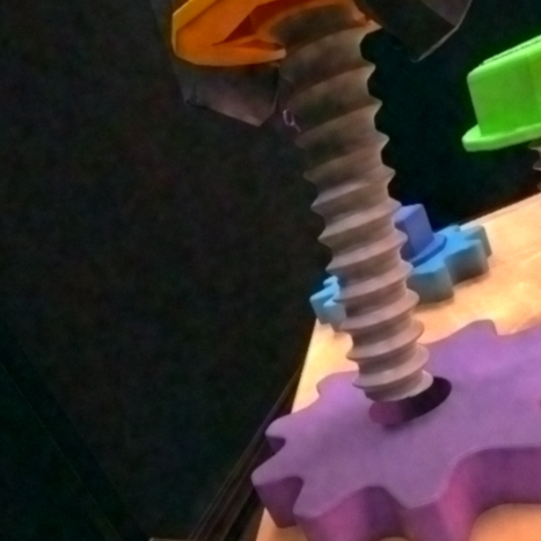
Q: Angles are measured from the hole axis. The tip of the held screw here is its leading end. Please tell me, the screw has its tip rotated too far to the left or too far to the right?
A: Too far to the left.

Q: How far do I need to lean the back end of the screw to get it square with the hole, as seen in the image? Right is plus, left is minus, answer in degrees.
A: -10°

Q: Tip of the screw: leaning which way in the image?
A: Left

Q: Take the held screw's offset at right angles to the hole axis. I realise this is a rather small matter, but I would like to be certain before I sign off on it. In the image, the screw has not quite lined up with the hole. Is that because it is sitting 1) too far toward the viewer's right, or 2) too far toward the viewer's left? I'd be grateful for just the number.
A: 2

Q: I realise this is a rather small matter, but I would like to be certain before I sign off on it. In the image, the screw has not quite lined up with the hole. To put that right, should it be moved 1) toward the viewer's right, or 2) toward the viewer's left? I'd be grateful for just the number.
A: 1

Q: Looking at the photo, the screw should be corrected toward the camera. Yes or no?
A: No

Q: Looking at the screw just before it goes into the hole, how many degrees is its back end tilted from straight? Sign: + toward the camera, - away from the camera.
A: -4°

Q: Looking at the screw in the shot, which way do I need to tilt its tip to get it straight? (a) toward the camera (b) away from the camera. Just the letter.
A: b
